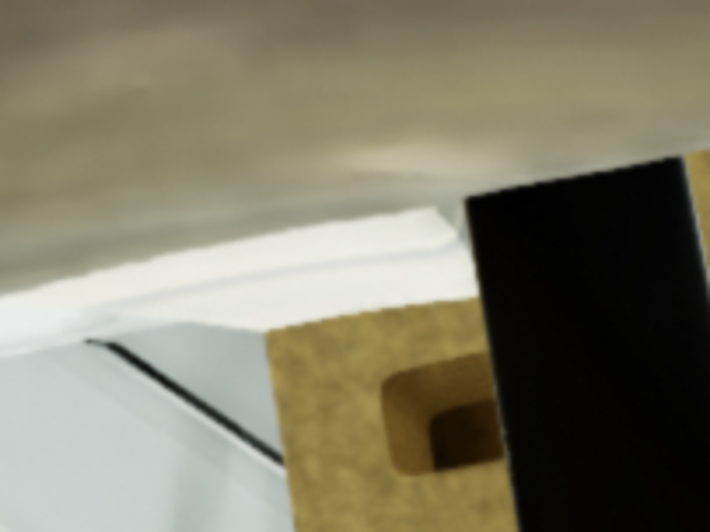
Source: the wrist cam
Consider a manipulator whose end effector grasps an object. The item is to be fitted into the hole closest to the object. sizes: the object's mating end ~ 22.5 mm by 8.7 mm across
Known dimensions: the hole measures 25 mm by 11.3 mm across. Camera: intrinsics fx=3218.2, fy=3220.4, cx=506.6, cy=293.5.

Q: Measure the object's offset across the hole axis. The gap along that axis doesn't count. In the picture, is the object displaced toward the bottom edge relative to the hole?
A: No
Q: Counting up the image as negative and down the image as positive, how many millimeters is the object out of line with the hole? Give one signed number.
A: -9 mm
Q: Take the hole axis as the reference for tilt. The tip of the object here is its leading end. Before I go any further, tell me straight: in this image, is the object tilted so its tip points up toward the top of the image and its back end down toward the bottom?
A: Yes
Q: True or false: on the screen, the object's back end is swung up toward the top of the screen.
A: False
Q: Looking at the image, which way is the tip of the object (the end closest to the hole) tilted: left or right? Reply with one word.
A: left
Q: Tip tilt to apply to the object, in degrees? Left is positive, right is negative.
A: -7°
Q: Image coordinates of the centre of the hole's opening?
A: [505, 403]
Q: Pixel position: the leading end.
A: [363, 268]
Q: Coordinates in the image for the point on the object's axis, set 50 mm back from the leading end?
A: [339, 246]
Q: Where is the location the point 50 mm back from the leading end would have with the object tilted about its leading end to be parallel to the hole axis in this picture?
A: [261, 170]
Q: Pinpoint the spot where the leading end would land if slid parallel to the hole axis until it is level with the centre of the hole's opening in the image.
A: [409, 313]
